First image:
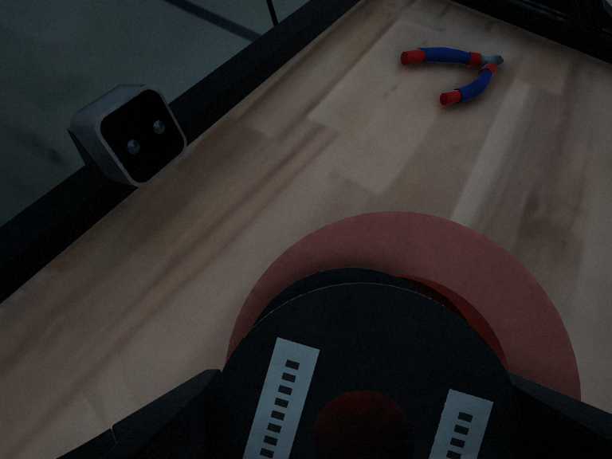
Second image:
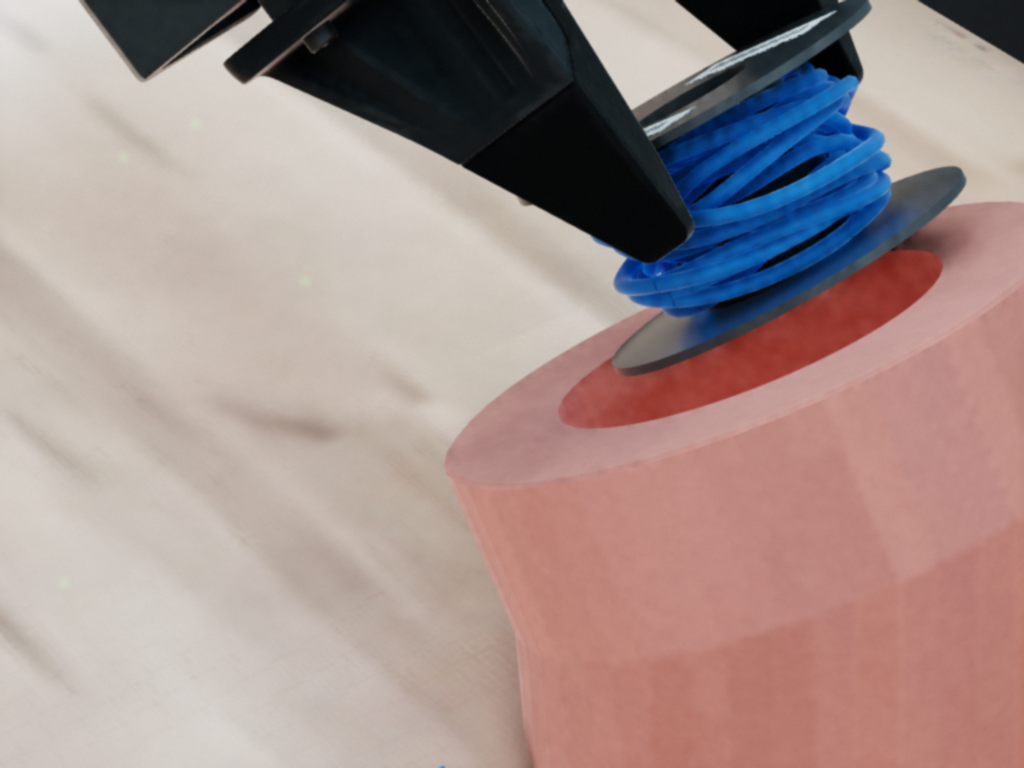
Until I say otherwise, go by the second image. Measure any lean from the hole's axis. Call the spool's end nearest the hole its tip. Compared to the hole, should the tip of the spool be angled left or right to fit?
Left.

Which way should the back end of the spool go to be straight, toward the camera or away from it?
Toward the camera, by 4°.

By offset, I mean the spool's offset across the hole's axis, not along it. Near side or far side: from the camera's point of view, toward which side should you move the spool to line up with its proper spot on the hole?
Near side

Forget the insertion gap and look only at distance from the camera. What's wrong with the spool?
Too far from the camera.

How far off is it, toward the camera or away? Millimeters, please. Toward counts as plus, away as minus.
-12 mm

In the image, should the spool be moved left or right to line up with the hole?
Left
